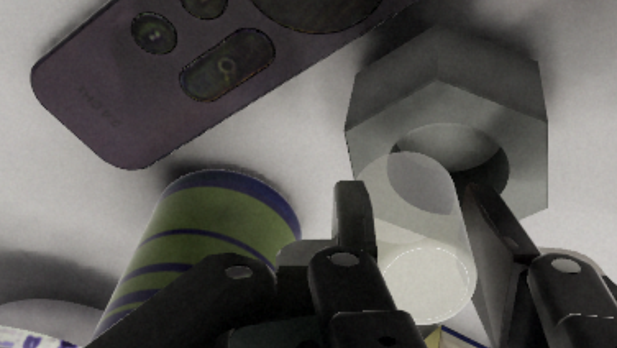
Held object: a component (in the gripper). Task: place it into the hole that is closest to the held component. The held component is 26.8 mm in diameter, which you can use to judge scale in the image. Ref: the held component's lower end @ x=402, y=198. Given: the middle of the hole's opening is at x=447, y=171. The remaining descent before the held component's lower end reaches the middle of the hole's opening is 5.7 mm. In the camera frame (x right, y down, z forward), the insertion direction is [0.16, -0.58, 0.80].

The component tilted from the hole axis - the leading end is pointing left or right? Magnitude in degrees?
10.9° left

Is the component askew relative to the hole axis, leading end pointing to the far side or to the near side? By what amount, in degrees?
13.6° to the far side

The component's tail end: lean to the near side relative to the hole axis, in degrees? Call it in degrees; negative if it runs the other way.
13.6

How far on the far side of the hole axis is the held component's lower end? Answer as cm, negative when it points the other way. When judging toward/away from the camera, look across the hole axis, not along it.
0.54

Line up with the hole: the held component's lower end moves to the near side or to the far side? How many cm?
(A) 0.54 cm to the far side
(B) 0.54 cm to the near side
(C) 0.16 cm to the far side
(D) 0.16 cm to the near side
B
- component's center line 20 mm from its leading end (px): x=414, y=242
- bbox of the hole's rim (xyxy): [386, 122, 509, 214]
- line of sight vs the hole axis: 40.9°
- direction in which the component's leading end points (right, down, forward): [-0.03, -0.38, 0.93]
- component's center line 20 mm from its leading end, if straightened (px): x=396, y=258
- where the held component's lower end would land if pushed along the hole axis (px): x=403, y=183
